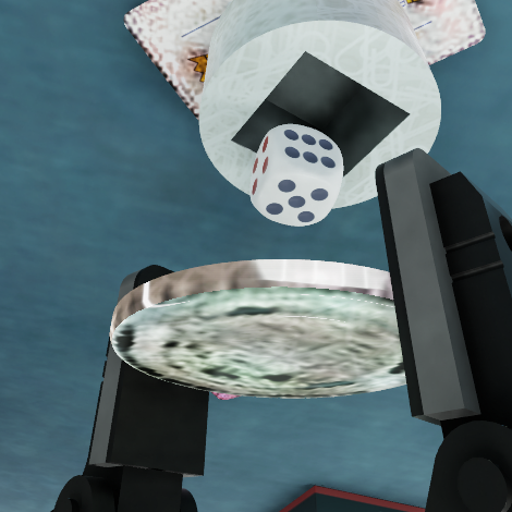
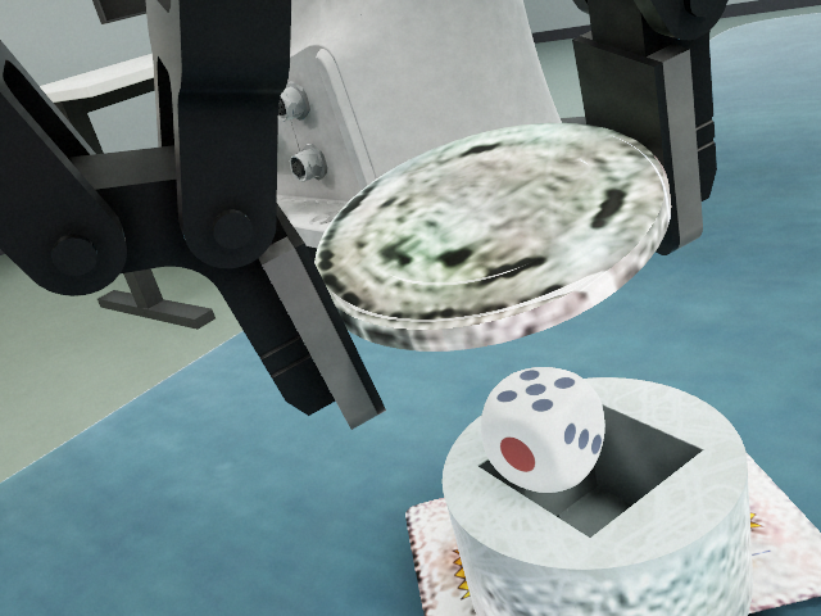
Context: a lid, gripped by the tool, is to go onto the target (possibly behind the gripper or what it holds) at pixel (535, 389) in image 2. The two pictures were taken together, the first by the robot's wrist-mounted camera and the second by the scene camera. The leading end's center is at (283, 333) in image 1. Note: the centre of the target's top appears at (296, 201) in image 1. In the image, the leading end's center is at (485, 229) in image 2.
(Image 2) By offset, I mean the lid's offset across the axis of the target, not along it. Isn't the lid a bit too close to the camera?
No
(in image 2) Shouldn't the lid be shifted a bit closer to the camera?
Yes
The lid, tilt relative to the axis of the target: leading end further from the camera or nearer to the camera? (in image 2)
Further
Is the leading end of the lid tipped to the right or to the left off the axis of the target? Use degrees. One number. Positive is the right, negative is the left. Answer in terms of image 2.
4.4
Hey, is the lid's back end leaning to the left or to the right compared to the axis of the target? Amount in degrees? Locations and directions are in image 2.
Left, 4.4°
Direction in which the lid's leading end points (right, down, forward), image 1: [0.03, -0.78, 0.63]
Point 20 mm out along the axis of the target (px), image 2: (517, 292)
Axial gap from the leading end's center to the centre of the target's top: 32 mm
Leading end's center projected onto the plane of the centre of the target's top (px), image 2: (517, 388)
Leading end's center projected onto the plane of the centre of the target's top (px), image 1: (280, 201)
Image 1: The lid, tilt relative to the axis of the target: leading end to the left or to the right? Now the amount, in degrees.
Right, 1.0°
